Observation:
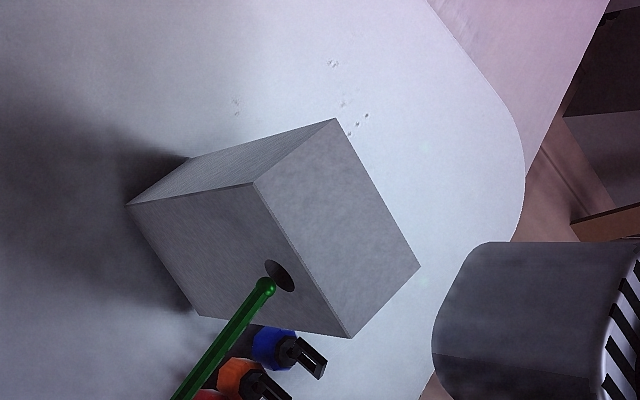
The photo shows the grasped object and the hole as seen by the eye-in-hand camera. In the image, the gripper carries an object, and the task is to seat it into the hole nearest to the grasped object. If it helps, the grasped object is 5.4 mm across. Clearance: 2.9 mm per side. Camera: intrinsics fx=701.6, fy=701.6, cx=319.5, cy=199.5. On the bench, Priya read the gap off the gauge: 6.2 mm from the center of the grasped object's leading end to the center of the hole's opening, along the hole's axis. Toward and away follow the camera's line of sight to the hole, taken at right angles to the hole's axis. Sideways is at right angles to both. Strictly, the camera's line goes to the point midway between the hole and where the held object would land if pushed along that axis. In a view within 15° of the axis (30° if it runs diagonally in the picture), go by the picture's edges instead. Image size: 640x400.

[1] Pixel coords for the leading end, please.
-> [272, 278]

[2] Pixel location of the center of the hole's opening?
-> [279, 275]

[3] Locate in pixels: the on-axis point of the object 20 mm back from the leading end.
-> [222, 344]

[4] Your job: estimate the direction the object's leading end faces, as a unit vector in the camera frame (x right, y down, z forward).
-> [0.59, -0.77, 0.25]

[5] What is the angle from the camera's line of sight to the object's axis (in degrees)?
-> 82.7

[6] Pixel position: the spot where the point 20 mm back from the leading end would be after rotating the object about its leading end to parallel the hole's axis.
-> [213, 330]

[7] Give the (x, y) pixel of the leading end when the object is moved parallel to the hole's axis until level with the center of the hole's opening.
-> [288, 263]

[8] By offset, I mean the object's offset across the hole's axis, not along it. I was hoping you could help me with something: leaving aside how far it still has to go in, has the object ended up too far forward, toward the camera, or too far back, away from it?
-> forward

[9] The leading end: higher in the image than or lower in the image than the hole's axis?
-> higher

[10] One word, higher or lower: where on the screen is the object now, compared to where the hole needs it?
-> higher

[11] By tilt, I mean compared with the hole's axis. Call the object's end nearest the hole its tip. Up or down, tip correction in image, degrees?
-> Down 11.1°

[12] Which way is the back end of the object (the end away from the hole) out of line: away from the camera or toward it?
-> Away from the camera

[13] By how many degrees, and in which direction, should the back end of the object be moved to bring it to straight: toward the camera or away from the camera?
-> 15.6°, toward the camera

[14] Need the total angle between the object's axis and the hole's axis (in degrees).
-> 19.1
